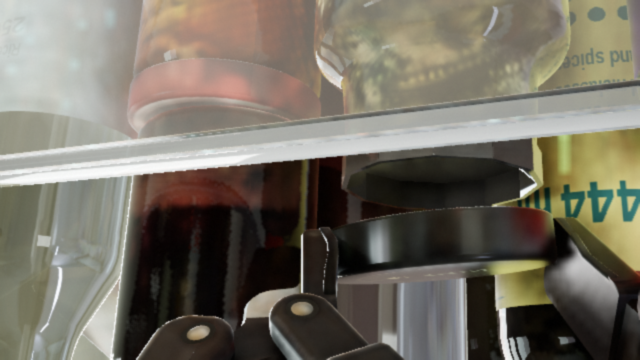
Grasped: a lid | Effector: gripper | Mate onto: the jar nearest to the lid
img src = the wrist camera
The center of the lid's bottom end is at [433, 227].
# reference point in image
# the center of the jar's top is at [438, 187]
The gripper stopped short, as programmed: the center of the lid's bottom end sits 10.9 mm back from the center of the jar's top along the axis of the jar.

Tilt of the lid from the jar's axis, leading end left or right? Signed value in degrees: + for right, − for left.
-6
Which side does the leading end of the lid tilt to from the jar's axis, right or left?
left
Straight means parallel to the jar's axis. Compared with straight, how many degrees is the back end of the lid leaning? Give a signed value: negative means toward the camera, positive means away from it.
+4°
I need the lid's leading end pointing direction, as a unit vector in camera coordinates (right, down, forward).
[-0.07, -0.97, 0.23]
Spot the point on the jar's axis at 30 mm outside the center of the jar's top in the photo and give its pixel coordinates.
[438, 302]
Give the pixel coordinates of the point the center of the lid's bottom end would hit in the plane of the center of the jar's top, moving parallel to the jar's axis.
[434, 187]
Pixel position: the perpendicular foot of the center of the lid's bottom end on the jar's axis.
[438, 227]
